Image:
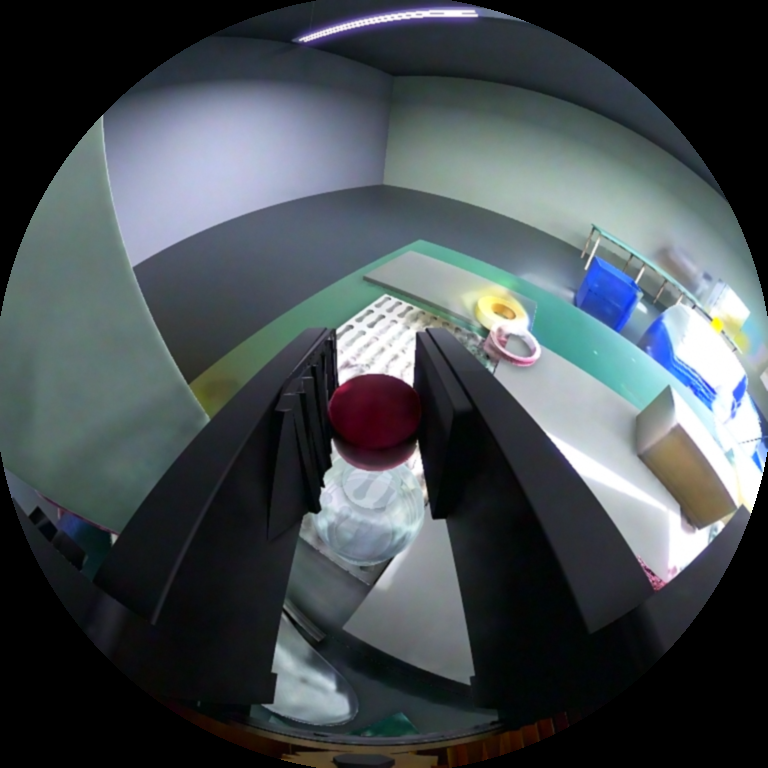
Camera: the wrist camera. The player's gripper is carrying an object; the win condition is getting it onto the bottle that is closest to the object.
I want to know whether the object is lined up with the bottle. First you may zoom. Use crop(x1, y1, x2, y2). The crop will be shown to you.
crop(270, 390, 450, 570)
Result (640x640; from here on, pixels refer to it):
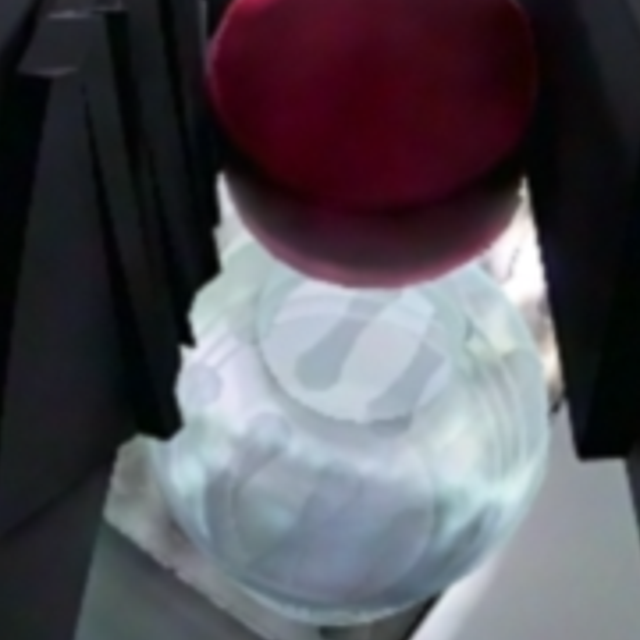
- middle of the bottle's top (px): [361, 321]
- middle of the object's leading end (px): [374, 157]
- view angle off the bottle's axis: 20 degrees
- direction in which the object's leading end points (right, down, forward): [-0.02, 0.67, 0.74]
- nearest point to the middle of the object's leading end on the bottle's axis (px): [377, 215]
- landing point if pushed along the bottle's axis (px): [360, 273]
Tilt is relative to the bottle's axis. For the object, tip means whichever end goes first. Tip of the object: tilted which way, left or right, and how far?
4° to the right
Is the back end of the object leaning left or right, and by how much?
Left, 4°
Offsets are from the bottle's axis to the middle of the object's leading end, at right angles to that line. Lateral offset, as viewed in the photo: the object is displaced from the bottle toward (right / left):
Left
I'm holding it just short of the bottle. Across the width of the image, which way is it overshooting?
To the left.
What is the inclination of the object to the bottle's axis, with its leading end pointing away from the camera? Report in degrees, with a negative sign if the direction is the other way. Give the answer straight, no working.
-1
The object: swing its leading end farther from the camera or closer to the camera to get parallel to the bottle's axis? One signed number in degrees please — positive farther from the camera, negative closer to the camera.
1
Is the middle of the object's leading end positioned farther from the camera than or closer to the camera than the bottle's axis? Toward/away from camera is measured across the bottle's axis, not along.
farther
